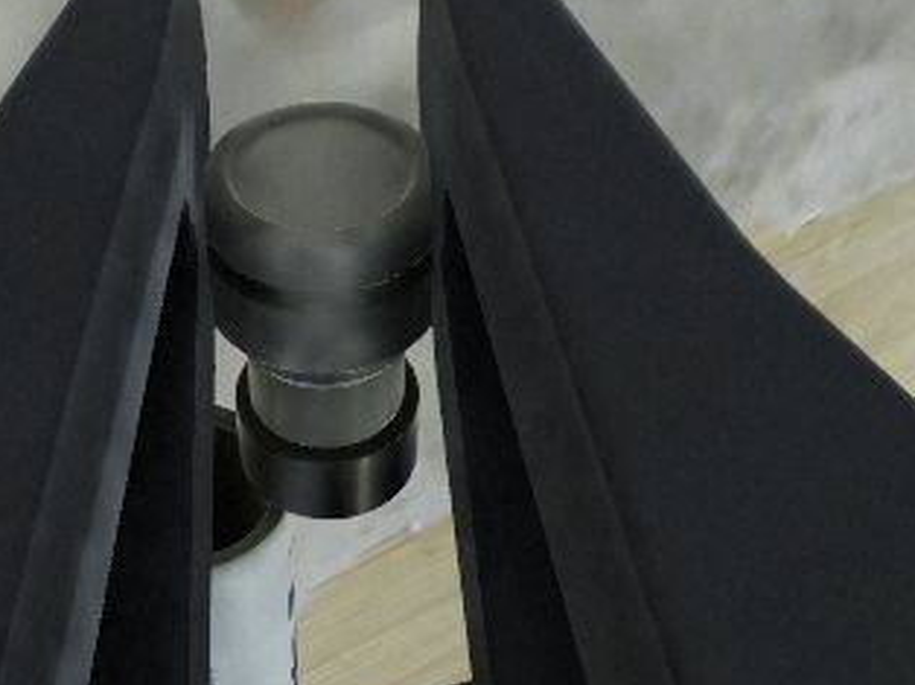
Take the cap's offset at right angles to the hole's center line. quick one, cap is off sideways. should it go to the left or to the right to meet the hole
to the left
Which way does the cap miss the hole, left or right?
right
